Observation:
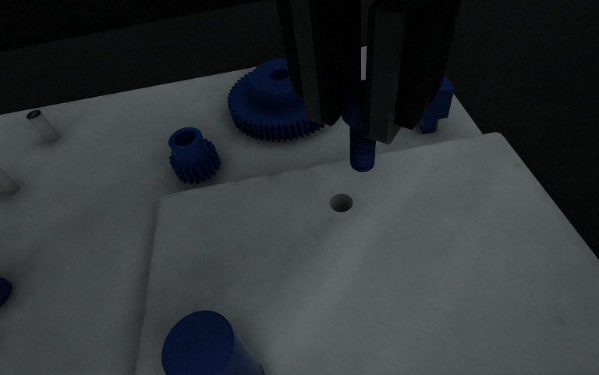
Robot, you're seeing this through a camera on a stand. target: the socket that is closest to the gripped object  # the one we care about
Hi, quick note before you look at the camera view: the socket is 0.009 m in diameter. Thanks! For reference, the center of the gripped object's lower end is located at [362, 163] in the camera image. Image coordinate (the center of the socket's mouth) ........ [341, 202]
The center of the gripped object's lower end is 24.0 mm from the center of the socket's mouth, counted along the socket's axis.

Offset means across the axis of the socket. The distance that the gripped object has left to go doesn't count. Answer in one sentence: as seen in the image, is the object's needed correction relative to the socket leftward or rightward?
Its needed correction is leftward.
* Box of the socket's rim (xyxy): [329, 193, 352, 211]
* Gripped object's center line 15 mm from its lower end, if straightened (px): [362, 129]
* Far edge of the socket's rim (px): [341, 193]
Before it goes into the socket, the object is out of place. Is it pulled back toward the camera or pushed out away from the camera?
Pulled back
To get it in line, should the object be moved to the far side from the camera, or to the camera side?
To the far side from the camera, 2.1 mm.
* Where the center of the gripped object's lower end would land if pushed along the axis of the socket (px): [361, 206]
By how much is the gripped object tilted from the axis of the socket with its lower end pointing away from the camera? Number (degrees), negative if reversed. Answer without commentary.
0
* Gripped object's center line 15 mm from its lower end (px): [362, 129]
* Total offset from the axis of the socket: 8.2 mm
